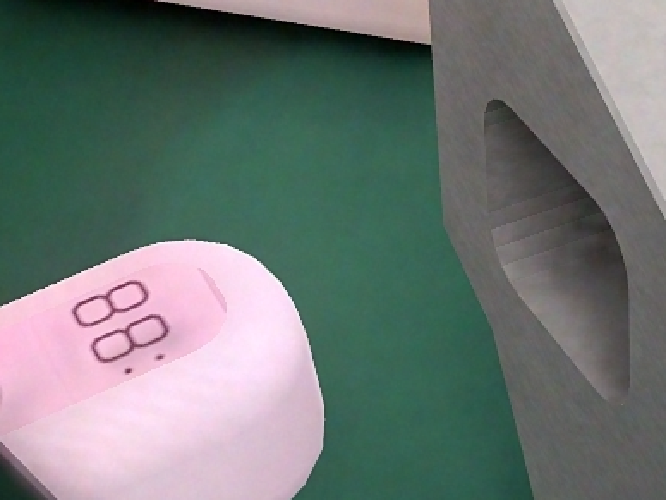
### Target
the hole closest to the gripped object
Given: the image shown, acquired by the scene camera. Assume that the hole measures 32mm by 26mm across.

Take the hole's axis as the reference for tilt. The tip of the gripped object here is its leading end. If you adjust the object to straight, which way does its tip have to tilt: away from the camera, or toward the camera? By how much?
Away from the camera, 4 degrees
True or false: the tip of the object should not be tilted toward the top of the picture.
True
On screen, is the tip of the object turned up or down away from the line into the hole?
up
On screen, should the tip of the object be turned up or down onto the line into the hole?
down
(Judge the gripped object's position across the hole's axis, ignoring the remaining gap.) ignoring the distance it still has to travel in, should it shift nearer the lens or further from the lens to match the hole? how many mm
nearer the lens, 17.4 mm
